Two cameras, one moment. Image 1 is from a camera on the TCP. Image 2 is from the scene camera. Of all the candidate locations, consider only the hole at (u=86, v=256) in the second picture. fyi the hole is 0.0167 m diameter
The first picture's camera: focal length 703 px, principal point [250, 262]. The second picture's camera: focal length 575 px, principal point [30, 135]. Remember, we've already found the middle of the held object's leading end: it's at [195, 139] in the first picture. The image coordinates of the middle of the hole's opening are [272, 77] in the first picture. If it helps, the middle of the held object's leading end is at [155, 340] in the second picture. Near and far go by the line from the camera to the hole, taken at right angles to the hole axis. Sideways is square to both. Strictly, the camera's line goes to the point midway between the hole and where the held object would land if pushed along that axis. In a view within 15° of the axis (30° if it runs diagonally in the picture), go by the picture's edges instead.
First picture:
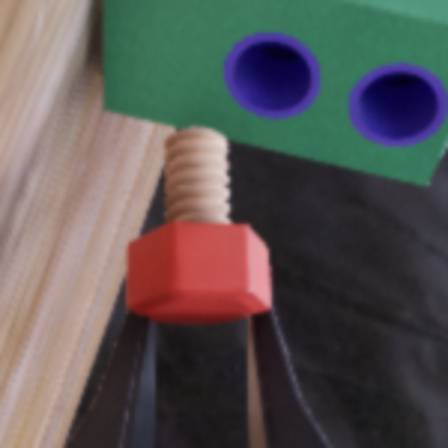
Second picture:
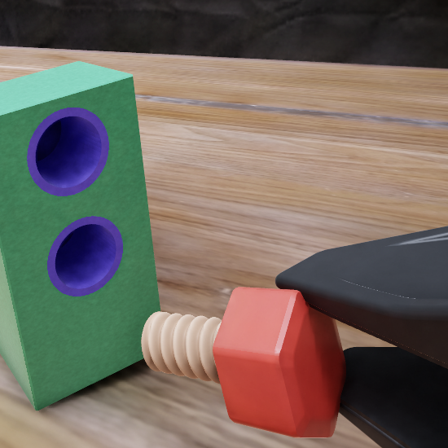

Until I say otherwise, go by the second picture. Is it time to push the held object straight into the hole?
Not yet. Swing the held object's tail end 28° toward the bottom of the picture, pivoting on its leading end. Move the held object 3.7 mm toward the top of the picture and 11.1 mm toward the viewer. Then guide it straight in.
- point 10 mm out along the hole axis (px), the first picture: [264, 104]
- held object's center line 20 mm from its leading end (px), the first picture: [198, 236]
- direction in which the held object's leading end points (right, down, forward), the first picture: [-0.05, -0.95, 0.31]
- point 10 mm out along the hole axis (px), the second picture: [107, 275]
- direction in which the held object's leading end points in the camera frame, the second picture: [-0.65, 0.14, 0.74]
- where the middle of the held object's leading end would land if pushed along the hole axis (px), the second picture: [102, 291]
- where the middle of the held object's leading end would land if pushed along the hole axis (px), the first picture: [218, 77]
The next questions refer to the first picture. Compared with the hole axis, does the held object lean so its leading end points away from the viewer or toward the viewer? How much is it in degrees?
toward, 22°
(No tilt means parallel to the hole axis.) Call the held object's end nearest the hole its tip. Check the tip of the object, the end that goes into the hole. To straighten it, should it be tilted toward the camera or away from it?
Away from it
